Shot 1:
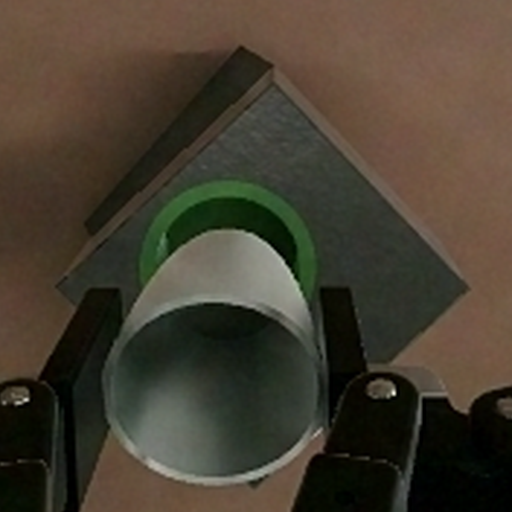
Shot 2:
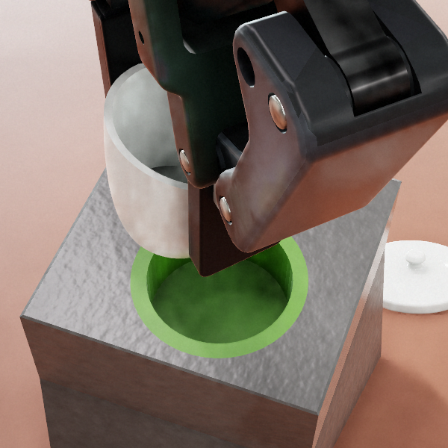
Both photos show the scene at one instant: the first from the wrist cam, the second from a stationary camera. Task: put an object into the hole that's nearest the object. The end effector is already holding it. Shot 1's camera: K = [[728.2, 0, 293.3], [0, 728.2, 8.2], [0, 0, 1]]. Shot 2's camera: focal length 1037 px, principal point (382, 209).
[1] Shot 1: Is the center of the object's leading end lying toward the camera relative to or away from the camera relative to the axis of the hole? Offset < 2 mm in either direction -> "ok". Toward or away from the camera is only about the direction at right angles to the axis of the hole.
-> Toward

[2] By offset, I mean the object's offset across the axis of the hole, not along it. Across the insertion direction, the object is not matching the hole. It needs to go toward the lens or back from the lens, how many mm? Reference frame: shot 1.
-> Back from the lens, 12.1 mm.
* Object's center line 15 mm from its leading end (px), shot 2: (184, 179)
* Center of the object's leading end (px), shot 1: (227, 278)

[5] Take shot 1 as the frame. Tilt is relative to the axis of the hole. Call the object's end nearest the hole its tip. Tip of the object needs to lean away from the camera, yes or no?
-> Yes

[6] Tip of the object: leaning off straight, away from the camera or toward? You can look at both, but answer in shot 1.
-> Toward
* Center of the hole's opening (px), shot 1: (228, 268)
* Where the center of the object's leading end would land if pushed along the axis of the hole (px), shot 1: (236, 227)
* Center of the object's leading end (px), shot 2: (174, 216)
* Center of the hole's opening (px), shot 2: (220, 278)
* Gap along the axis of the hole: 36.5 mm
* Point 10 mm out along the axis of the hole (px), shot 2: (220, 260)
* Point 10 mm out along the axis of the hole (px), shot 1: (225, 282)

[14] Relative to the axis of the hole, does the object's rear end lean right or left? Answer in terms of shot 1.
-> Right

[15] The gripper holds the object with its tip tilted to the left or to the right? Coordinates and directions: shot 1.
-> The tip is tilted to the left.
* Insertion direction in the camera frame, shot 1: [-0.02, -0.04, 1.00]
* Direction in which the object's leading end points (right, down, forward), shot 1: [-0.02, -0.24, 0.97]
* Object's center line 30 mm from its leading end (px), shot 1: (217, 369)
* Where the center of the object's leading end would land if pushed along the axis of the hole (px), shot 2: (178, 287)

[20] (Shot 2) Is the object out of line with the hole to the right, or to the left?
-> left

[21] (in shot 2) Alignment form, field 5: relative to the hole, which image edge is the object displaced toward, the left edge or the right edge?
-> Left edge
